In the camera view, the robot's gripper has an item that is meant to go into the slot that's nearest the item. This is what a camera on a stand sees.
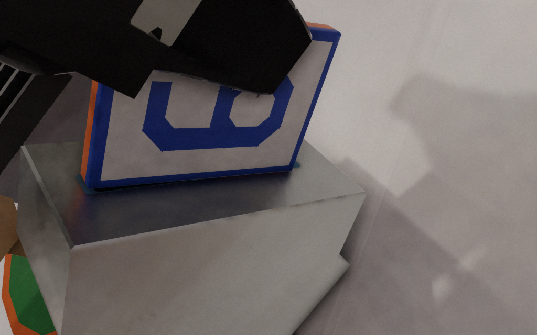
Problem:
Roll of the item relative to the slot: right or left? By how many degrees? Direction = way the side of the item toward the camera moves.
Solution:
2.4° left
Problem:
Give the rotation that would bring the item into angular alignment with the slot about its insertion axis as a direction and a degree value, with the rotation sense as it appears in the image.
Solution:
anticlockwise 2.4 deg
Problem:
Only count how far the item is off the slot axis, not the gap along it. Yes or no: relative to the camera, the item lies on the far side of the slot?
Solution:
No
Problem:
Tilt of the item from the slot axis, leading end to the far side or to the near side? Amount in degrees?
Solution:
0.5° to the near side
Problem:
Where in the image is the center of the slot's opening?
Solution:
(202, 170)
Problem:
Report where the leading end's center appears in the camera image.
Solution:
(198, 172)
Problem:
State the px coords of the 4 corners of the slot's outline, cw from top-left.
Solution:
(85, 174), (280, 153), (294, 166), (96, 192)
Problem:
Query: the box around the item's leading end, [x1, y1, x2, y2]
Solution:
[79, 159, 293, 190]
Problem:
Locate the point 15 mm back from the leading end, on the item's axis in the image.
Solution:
(208, 131)
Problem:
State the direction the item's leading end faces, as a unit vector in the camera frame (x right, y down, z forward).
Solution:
[-0.28, 0.83, 0.48]
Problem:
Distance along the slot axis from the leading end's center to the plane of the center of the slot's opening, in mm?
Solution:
0.3 mm
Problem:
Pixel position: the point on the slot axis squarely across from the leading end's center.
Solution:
(202, 169)
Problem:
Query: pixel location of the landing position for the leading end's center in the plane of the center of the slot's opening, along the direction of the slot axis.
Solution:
(197, 173)
